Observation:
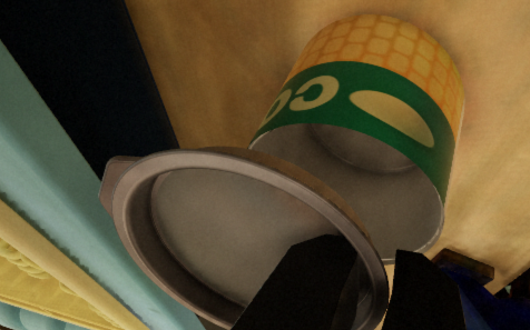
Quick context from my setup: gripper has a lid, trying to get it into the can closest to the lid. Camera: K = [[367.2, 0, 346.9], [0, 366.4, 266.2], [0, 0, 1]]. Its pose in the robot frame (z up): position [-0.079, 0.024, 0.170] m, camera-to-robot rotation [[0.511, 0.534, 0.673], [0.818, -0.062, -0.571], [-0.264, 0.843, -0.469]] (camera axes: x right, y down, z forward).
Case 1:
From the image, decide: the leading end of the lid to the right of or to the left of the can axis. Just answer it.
Left
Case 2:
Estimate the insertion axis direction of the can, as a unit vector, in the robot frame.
[0.00, 0.00, -1.00]
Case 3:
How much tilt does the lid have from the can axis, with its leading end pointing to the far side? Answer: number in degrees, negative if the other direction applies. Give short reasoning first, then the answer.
If it were straight, the lid would be seen about 64° from end-on
It's seen about 54° from end-on
Its rear end leans 64 - 54 = 10° to the near side, so its leading end points to the far side
Final answer: 10
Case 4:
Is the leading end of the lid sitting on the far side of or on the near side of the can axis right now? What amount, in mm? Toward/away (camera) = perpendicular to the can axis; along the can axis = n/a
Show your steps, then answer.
Leading end at [265, 250], can at [340, 205]
Gap along the axis ≈ 30.2 mm
Pushed straight in, it lands at [304, 163]
Its miss has a component of 24.7 px to the near side
Scale that way ≈ 2.09 px/mm
Offset = 24.7 / 2.09 = 11.8 mm
Final answer: 11.8 mm to the near side
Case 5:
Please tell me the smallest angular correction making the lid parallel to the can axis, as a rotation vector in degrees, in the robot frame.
[7, 8, 0]
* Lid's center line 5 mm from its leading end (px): [257, 265]
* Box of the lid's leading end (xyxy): [153, 145, 377, 316]
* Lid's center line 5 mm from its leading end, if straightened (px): [257, 267]
